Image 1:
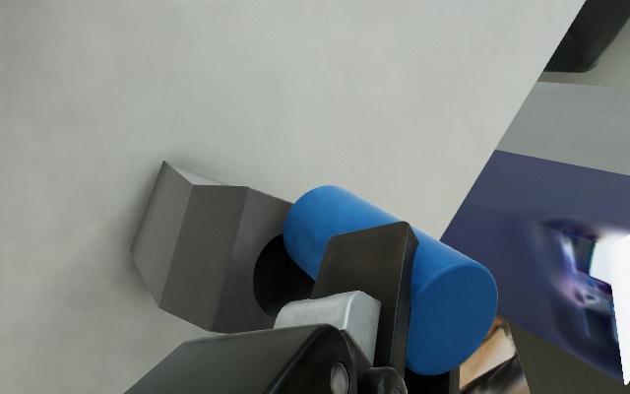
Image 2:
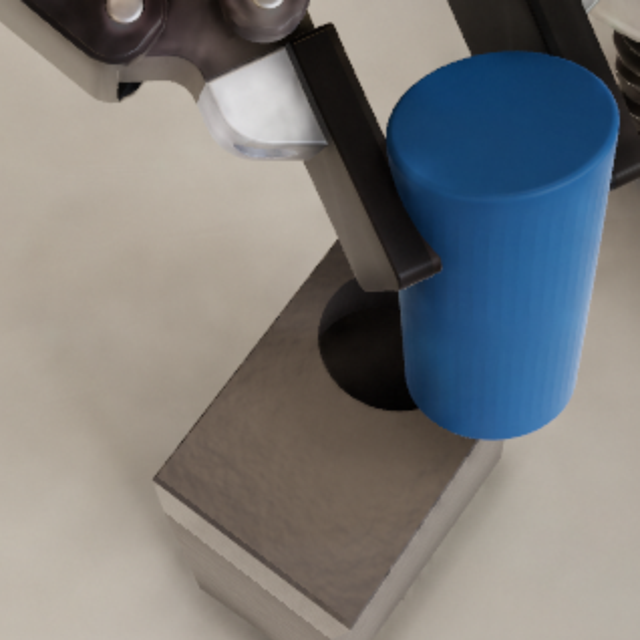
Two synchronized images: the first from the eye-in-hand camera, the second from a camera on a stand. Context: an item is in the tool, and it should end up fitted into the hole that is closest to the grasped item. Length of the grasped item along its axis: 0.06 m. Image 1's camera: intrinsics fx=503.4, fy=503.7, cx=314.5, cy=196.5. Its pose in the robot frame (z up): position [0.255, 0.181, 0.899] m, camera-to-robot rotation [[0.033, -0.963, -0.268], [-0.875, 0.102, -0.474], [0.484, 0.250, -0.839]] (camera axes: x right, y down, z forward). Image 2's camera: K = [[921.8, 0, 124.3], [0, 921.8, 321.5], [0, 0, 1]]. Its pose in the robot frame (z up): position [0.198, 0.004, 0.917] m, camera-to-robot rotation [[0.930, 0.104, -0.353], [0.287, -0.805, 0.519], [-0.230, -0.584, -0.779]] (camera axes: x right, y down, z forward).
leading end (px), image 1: (322, 227)
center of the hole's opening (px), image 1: (291, 276)
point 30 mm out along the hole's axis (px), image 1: (356, 292)
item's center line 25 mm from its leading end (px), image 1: (365, 258)
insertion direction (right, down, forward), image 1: [-0.66, -0.03, 0.75]
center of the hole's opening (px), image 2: (395, 337)
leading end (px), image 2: (488, 372)
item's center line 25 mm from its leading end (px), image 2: (491, 286)
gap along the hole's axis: 9.6 mm
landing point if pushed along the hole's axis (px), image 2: (475, 388)
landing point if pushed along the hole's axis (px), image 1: (303, 224)
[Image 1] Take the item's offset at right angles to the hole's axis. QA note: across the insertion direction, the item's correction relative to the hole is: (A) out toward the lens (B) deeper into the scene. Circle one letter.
A
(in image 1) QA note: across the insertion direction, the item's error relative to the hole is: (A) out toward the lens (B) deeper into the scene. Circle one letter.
B
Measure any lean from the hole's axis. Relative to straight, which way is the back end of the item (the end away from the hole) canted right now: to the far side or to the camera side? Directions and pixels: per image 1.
Camera side
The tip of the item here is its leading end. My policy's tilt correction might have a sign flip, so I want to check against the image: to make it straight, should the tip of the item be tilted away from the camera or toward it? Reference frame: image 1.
The tip should be tilted toward the camera.
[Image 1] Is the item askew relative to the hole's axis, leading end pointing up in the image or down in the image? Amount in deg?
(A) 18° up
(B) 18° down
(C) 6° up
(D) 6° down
A
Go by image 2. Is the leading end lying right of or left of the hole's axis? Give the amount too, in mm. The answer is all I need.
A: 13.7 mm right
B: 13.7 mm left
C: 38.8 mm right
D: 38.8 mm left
A
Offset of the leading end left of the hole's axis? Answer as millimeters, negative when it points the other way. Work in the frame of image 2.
-13.7
